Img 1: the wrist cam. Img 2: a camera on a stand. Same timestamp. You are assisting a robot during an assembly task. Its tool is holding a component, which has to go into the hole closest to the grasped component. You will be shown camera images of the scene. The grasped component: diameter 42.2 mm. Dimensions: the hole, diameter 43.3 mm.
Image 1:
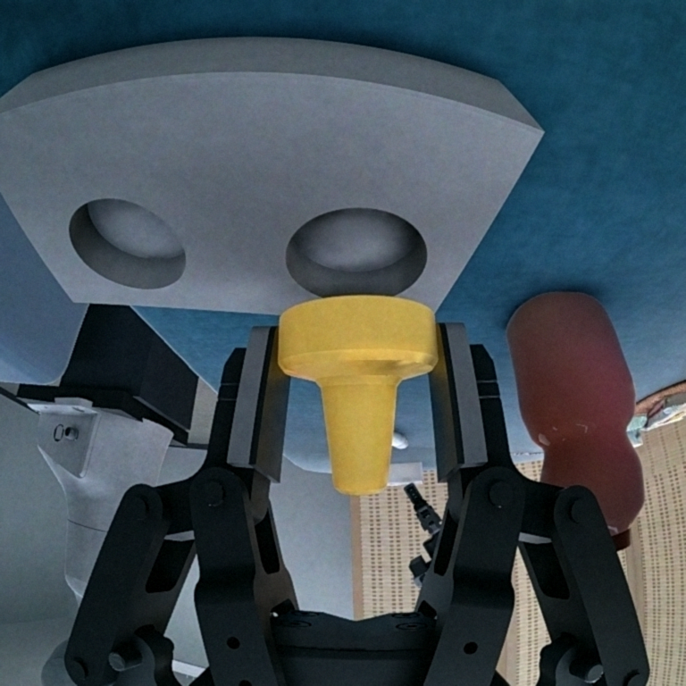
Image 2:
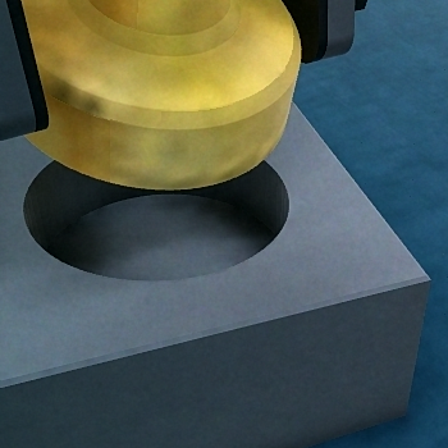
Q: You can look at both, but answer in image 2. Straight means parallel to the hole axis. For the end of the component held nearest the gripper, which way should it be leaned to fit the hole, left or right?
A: left

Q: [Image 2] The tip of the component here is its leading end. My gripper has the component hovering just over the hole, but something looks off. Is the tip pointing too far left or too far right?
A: Too far left.

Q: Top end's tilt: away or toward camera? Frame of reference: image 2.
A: toward

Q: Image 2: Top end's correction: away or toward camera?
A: away

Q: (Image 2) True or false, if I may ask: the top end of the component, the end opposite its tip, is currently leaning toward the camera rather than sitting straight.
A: True
